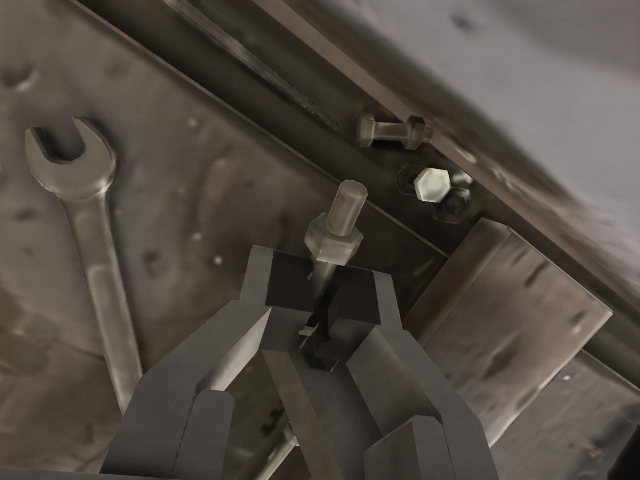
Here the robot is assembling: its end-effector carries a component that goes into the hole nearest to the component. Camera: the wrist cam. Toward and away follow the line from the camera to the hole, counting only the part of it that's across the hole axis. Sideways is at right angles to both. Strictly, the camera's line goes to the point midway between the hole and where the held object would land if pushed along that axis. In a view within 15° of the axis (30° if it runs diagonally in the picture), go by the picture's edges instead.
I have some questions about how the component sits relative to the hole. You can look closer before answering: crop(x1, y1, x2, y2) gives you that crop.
crop(210, 180, 460, 430)
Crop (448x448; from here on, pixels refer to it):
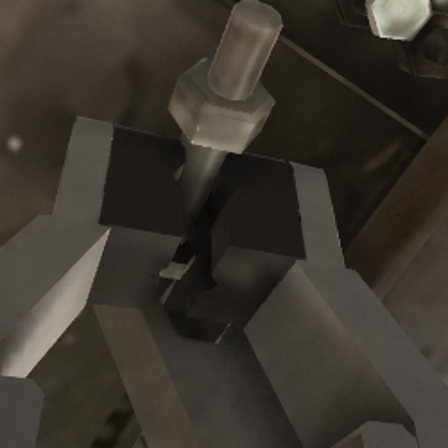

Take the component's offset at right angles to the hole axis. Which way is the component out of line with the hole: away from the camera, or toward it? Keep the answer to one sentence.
It is out of line away from the camera.

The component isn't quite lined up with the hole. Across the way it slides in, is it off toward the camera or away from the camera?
away

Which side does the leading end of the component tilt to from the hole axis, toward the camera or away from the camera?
Toward

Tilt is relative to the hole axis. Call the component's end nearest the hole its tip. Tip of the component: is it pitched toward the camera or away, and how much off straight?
Toward, 4°

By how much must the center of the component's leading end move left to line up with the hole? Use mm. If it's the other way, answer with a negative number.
-10
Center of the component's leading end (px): (160, 248)
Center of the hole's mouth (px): (199, 305)
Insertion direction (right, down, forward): [-0.28, 0.69, 0.67]
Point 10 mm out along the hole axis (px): (218, 275)
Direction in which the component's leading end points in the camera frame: [-0.29, 0.74, 0.61]
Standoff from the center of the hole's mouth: 7 mm
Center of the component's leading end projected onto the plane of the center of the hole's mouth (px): (150, 271)
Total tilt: 4 degrees
